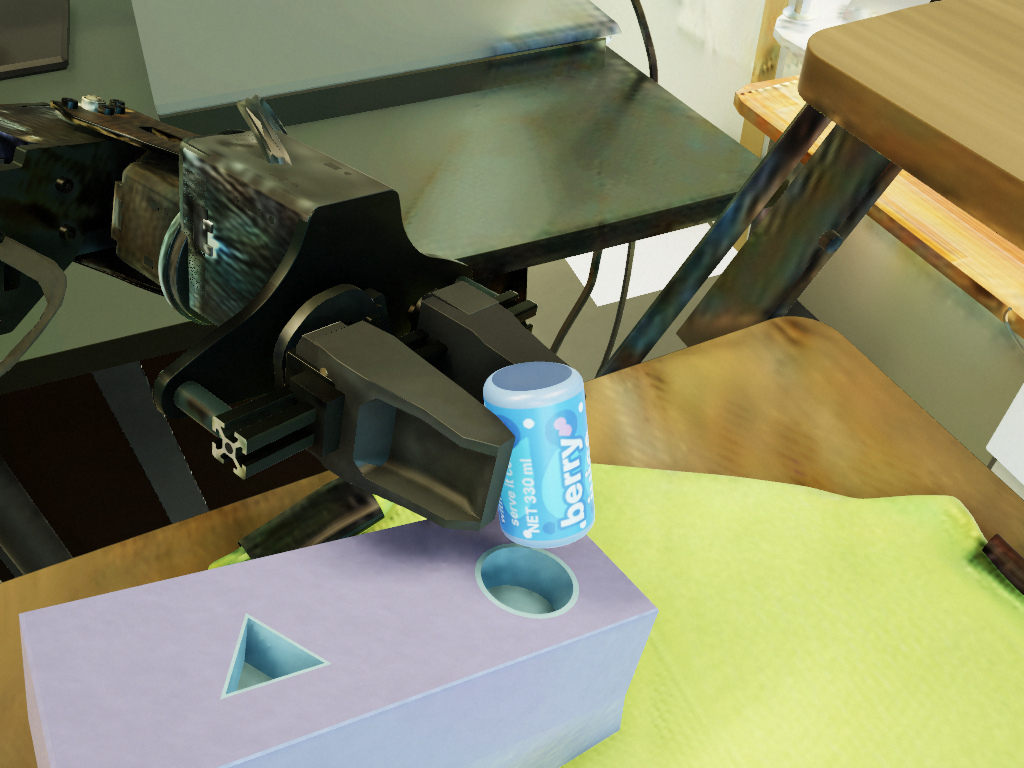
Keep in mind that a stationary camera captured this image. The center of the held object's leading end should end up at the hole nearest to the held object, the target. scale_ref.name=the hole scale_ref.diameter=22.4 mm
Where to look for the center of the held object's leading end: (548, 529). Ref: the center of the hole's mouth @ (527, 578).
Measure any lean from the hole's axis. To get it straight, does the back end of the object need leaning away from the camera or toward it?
Toward the camera

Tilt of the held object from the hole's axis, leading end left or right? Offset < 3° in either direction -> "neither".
right

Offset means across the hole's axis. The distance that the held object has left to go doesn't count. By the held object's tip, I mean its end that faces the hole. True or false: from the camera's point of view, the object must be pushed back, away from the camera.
True
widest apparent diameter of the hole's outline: 95 px
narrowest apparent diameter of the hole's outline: 63 px
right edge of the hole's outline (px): (573, 593)
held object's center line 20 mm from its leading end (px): (539, 448)
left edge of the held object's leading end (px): (504, 529)
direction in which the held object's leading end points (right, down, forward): [0.11, 0.93, 0.34]
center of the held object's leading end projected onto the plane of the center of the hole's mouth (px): (532, 582)
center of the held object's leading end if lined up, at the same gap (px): (542, 525)
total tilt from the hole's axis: 20°
